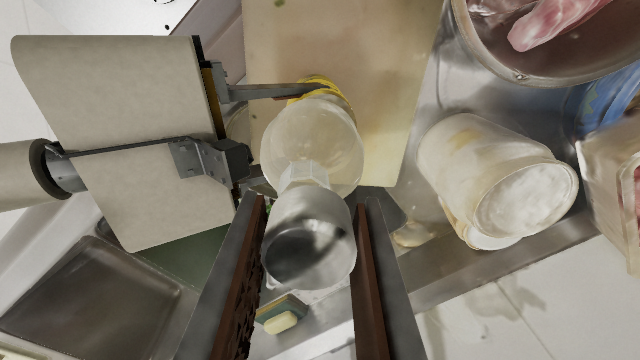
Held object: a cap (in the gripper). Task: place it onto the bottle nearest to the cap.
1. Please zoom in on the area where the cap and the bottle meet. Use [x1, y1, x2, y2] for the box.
[220, 120, 370, 270]
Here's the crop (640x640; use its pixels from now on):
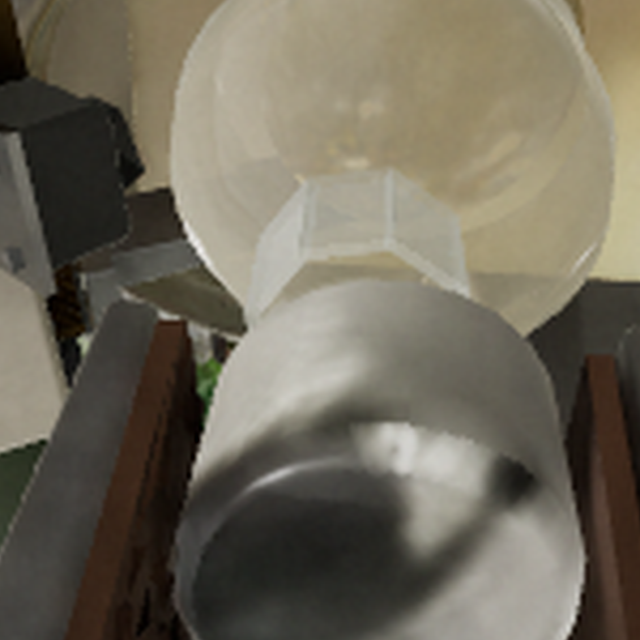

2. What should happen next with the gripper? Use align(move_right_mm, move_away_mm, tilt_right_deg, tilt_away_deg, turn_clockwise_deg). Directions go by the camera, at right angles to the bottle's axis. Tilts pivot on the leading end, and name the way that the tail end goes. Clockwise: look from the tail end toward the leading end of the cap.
align(-2.5, 3.4, 1, 1, 0)

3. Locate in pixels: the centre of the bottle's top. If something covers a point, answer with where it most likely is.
(361, 339)

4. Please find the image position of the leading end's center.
(385, 426)

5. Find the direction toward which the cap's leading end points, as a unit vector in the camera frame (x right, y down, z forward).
[-0.01, -0.50, 0.87]

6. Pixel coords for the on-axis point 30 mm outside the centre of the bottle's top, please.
(351, 559)

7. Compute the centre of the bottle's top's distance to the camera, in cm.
10.7 cm

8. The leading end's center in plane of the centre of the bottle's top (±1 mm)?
No

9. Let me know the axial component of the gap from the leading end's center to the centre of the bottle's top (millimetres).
18.0

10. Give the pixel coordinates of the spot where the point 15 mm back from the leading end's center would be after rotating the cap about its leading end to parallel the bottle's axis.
(384, 557)
